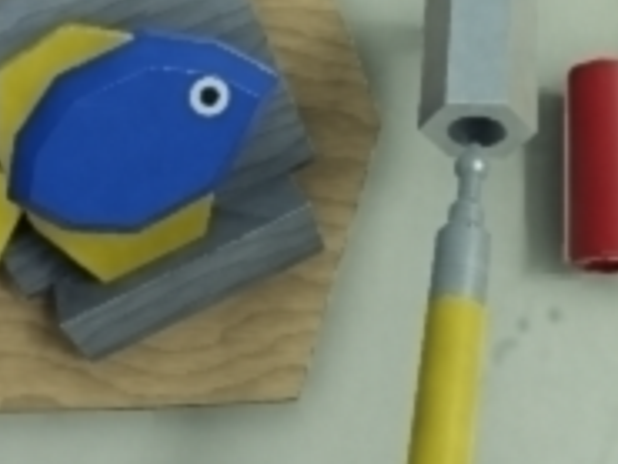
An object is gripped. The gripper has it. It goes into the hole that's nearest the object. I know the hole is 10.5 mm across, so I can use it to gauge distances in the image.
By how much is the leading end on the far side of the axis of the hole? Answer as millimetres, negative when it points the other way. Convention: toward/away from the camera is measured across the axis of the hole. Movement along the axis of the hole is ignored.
-5.7
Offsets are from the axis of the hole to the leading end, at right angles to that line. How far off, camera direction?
5.7 mm too close to the camera.
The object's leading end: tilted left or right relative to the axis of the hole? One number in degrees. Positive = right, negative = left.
+3
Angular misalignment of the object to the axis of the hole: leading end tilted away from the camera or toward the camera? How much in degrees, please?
away, 1 degree
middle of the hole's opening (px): (476, 132)
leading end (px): (474, 145)
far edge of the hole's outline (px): (476, 147)
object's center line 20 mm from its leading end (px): (462, 250)
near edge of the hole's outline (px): (477, 115)
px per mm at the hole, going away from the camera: 3.0
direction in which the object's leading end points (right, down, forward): [0.10, -0.78, 0.61]
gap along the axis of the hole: 6.2 mm
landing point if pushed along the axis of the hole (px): (475, 114)
